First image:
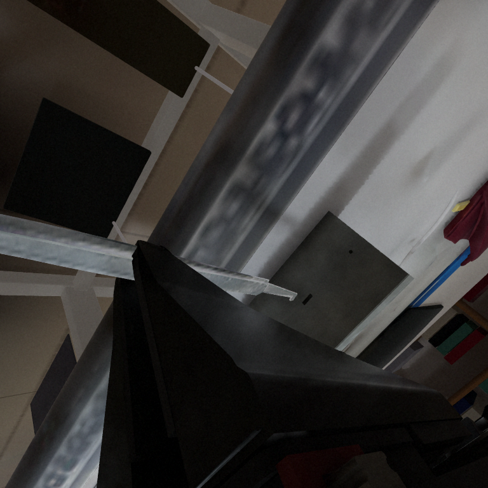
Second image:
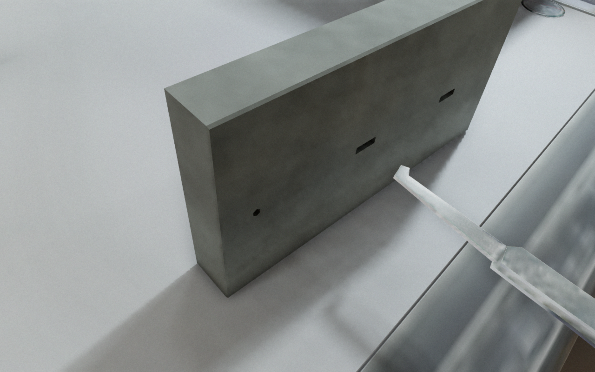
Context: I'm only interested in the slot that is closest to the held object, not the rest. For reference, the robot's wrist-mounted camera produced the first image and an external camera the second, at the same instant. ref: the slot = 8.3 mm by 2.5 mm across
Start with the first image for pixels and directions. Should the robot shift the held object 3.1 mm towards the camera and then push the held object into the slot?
No. Swing the held object's back end 3° towards the camera, pivoting on its leading end. Then make that move, and push it straight in.

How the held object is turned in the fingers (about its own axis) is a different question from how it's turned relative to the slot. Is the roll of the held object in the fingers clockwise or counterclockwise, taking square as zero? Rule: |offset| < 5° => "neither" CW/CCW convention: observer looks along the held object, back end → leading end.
neither
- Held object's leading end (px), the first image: (295,296)
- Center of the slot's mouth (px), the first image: (307,299)
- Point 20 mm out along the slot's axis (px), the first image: (292,296)
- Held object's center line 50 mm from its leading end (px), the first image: (244,287)
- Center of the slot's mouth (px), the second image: (365,145)
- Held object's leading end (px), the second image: (395,169)
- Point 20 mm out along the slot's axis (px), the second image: (419,184)
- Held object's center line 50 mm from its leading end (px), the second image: (558,288)
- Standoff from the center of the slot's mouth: 10.8 mm
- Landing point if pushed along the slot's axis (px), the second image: (368,149)
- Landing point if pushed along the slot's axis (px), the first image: (303,298)
